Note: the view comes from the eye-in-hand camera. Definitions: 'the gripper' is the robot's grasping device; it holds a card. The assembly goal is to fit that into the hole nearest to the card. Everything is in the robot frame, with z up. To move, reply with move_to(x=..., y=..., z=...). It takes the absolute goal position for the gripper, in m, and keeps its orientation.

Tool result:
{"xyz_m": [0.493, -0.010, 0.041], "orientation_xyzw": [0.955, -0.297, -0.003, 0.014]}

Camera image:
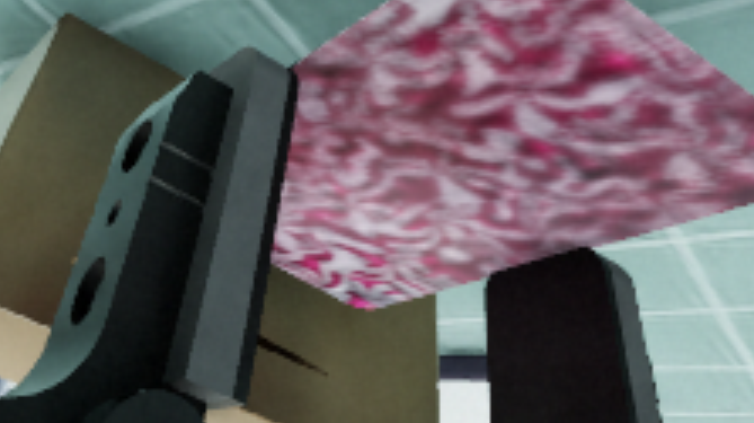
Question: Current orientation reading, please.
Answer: [0.955, -0.297, -0.003, 0.014]
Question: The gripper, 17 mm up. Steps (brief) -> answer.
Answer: Now at [0.493, -0.010, 0.041]
Move by [0.000, 0.000, 0.017]
x: 0.493 + 0.000 = 0.493
y: -0.010 + 0.000 = -0.010
z: 0.041 + 0.017 = 0.058
Answer: move_to(x=0.493, y=-0.010, z=0.058)
